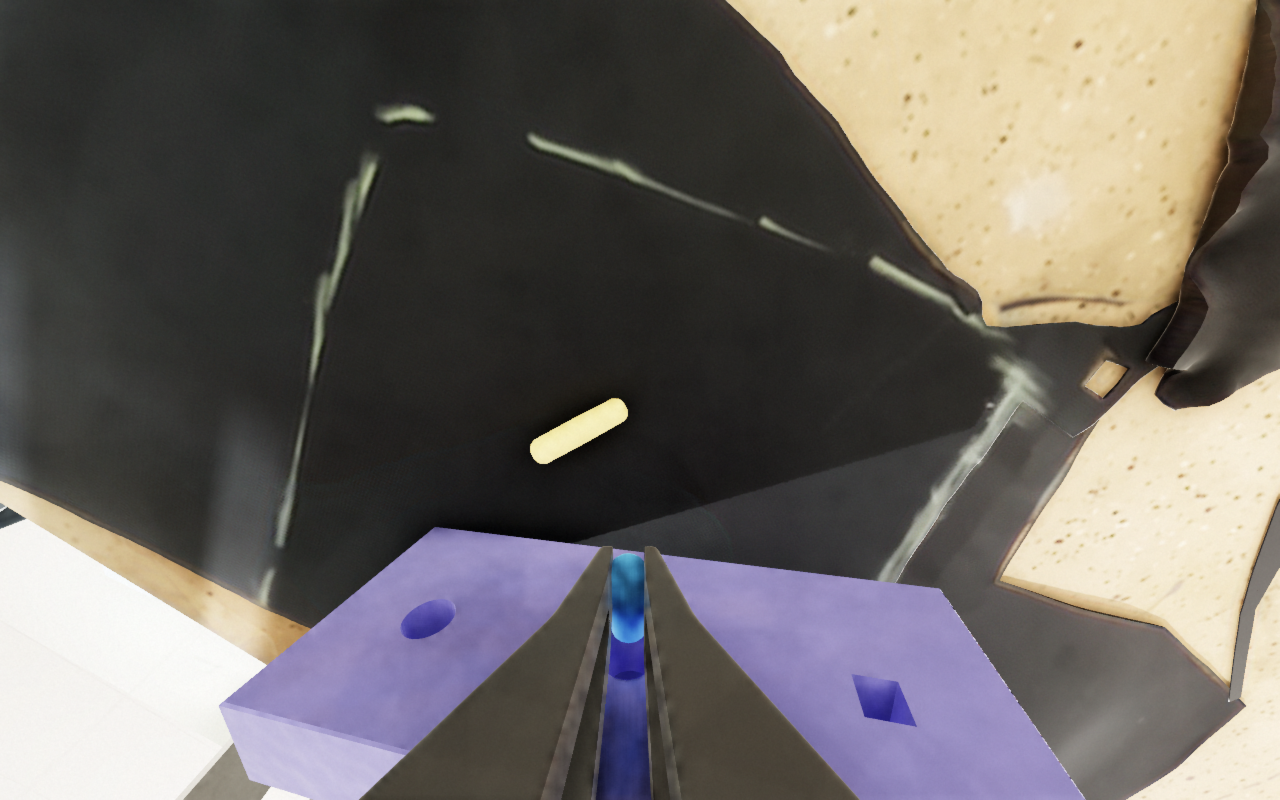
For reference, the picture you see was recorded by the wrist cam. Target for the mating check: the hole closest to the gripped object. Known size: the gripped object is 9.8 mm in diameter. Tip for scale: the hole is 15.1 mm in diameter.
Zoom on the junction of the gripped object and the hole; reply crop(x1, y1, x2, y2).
crop(510, 490, 740, 720)
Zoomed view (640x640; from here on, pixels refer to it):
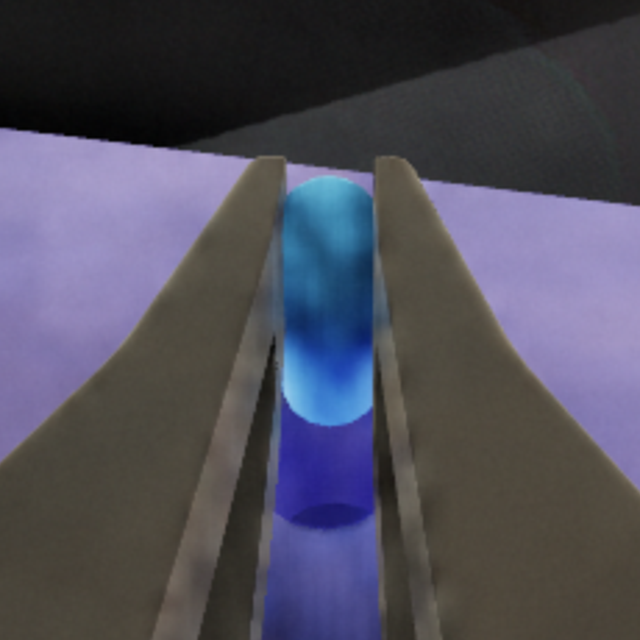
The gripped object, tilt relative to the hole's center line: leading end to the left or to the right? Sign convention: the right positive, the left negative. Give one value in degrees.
0
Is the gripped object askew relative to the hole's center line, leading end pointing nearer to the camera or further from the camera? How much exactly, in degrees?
Further, 9 degrees
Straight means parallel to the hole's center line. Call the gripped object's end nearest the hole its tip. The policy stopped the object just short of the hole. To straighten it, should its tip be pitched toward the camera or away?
Its tip should be pitched toward the camera.
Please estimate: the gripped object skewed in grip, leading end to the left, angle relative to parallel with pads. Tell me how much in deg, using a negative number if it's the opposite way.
-1
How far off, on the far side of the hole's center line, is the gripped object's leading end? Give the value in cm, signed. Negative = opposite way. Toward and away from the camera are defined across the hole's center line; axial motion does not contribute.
0.39
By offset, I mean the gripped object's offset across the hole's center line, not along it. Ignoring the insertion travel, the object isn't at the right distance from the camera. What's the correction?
Bring it closer to the camera.
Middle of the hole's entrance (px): [328, 454]
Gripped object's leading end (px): [332, 389]
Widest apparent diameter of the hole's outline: 158 px
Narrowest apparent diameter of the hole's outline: 138 px
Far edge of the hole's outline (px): [326, 389]
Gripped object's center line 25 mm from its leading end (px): [327, 204]
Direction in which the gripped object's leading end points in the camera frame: [0.01, 0.91, 0.42]
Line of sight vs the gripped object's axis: 35 degrees
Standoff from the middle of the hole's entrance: 0.38 cm
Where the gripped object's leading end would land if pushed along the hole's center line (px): [333, 419]
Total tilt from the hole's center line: 9 degrees
